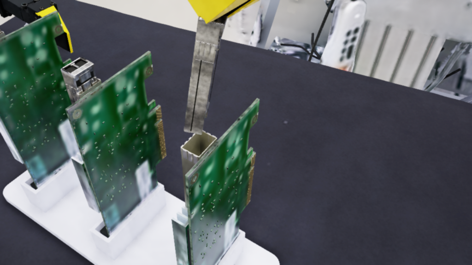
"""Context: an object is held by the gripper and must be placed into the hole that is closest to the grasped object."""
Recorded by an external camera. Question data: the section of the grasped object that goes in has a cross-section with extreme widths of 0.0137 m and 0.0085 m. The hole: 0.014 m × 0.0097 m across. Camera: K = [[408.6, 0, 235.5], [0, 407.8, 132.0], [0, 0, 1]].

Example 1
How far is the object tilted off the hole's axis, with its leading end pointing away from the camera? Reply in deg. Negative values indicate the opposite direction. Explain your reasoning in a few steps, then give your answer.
Leading end at [195, 124]
50 mm back along its center line: [210, 29]
If it were straight, that would be at [191, 31]
The difference has a component of 3.0 px away from the camera
At about 1.4 px/mm, that's 3.0 / 1.4 = 2.1 mm
Its tail end leans asin(2.1 / 50) = 2° that way, so its leading end points towards the camera
Answer: -2
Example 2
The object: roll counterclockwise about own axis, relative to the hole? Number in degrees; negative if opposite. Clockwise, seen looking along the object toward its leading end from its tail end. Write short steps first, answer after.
Across its leading end, its midline runs from [186, 122] to [204, 127]
Matched to the hole, that would run from [188, 120] to [202, 129]
So it's rolled about 24° counterclockwise
Answer: 24
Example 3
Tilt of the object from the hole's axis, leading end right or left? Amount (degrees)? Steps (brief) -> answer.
Leading end at [195, 124]
50 mm back along its center line: [210, 29]
If it were straight, that would be at [191, 31]
The difference has a component of 18.7 px right
At about 2.62 px/mm, that's 18.7 / 2.62 = 7.1 mm
Its tail end leans asin(7.1 / 50) = 8° that way, so its leading end points left
Answer: 8° left
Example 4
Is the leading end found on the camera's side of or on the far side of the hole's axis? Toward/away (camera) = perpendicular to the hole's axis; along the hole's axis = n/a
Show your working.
Leading end at [195, 124], hole at [199, 142]
Gap along the axis ≈ 4.8 mm
Pushed straight in, it lands at [195, 132]
Its miss has a component of 10.9 px away from the camera
Scale that way ≈ 1.53 px/mm
Offset = 10.9 / 1.53 = 7.1 mm
Answer: Far side
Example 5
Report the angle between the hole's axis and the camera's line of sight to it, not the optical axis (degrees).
43
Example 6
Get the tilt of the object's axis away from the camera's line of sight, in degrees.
49
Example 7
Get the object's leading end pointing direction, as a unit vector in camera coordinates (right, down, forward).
[-0.18, 0.73, 0.66]
